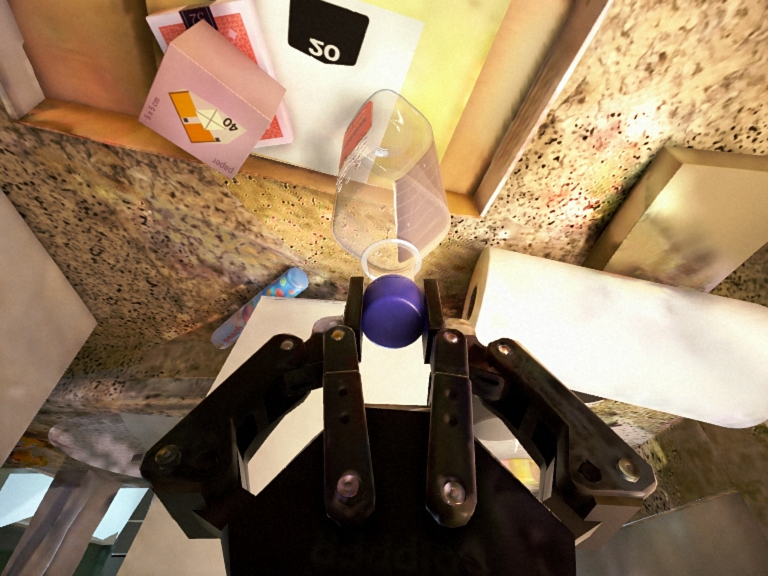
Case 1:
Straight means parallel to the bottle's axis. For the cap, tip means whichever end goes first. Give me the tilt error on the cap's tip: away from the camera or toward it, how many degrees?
Away from the camera, 19°
